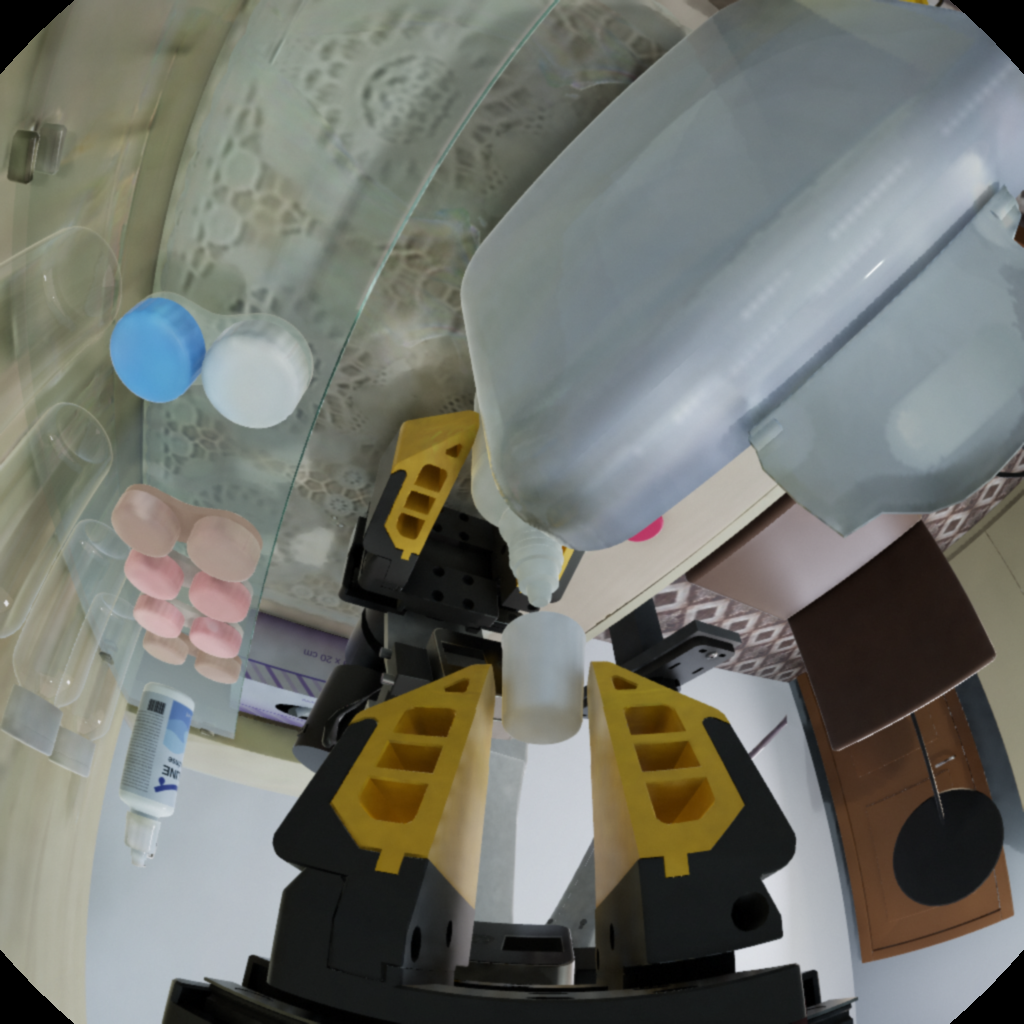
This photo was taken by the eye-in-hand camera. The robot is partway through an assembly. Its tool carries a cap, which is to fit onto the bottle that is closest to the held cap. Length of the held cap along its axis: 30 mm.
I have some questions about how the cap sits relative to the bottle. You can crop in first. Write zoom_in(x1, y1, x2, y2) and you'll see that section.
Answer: zoom_in(430, 560, 650, 780)
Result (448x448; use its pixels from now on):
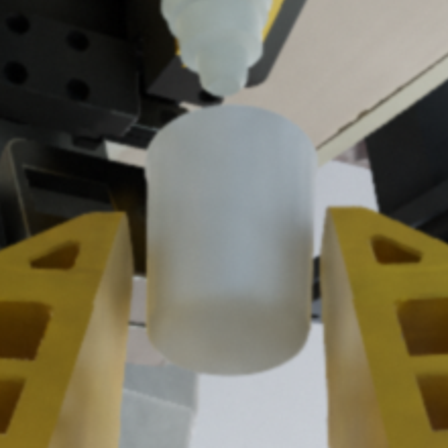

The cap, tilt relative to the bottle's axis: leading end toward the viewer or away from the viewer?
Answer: away

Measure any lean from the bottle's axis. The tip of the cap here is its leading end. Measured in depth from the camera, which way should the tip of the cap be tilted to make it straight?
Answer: Toward the camera

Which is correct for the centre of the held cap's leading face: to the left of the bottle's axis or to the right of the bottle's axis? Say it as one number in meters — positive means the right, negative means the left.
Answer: -0.0002
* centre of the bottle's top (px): [224, 88]
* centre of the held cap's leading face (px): [231, 164]
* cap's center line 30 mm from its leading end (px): [228, 339]
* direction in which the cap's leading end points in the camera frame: [0.06, -0.52, 0.85]
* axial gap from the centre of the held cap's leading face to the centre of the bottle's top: 0.0127 m
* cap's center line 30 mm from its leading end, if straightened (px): [251, 363]
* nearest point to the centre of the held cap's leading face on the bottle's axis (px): [232, 162]
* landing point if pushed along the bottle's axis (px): [223, 90]
